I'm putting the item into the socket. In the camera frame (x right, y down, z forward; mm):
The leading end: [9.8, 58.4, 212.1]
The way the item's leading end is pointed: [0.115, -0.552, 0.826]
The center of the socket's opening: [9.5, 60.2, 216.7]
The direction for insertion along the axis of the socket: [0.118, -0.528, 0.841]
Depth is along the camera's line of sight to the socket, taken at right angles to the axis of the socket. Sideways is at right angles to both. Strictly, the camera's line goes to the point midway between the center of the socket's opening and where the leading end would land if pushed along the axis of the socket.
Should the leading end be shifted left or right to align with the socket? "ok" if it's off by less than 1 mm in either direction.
ok
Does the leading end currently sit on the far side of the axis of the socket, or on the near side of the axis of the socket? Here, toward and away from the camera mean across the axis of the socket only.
near side
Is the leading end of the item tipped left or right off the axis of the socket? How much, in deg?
0°
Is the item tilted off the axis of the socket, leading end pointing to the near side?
yes
